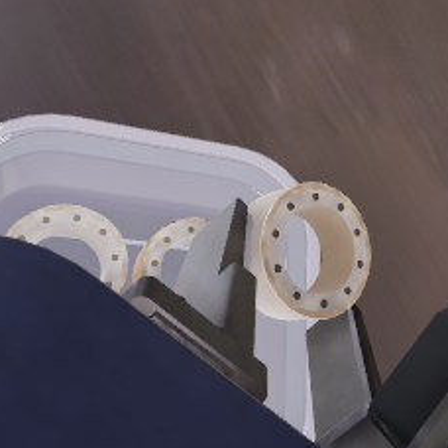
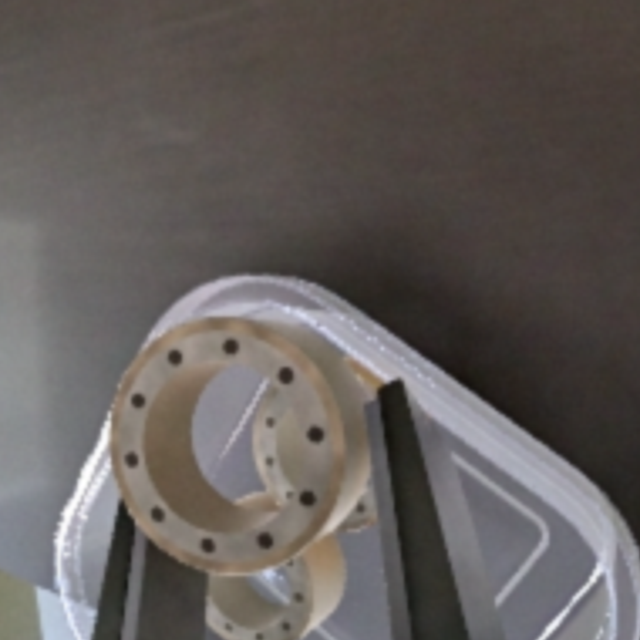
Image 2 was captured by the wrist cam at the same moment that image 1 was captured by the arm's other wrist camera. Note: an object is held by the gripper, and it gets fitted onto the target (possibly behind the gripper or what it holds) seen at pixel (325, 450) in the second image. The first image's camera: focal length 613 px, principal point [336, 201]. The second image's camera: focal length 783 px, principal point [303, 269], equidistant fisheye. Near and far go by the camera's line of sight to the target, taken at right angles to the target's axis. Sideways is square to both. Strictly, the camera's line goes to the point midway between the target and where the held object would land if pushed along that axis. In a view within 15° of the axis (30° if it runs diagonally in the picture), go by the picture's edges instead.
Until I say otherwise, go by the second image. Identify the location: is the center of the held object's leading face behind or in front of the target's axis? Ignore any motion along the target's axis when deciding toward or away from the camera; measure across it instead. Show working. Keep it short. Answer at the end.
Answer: The second image: leading end at [261, 436], target at [325, 450]
The first image: leading end at [287, 254], target at [197, 270]
Let g be the gap along the axis, d the offset away from the second image's camera, and s the offset downward in the second image
s ≈ -7.6 mm
In the second image it looks 9.2 mm out along the axis: 0.5 g + 0.86 d + 0.04 s = 9.2
In the first image it looks 11.7 mm across the axis (down is positive): -0.94 d + 0.34 s = 11.7
Solving: g = 45.1 mm, d = -15.2 mm
Answer: In front
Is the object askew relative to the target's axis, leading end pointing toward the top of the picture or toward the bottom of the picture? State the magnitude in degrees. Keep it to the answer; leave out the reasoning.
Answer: 1° down
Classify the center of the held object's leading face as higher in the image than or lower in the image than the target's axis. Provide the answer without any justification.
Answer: Higher
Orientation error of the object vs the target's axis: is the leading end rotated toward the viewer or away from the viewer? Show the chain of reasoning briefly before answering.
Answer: If it were straight, the object would be seen about 34° from end-on
It's seen about 23° from end-on
Its back end leans 34 - 23 = 11° toward the viewer, so its leading end points away from the viewer
Answer: Away
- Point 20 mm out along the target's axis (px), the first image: [213, 260]
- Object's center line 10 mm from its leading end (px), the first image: [304, 251]
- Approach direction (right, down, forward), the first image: [-0.46, 0.28, 0.84]
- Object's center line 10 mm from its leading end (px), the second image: [238, 442]
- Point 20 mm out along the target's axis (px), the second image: [282, 469]
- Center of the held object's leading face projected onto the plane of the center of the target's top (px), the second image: [366, 397]
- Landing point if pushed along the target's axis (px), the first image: [241, 278]
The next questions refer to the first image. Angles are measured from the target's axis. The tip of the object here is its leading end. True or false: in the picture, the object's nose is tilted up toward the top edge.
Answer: True
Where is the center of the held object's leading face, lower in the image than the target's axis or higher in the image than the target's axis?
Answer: Lower
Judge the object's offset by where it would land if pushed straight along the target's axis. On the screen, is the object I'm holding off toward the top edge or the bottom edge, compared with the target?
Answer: bottom
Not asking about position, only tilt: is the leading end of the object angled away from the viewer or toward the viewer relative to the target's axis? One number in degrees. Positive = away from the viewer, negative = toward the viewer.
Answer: -5
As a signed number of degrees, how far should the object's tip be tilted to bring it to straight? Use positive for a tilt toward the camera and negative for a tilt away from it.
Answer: -5°
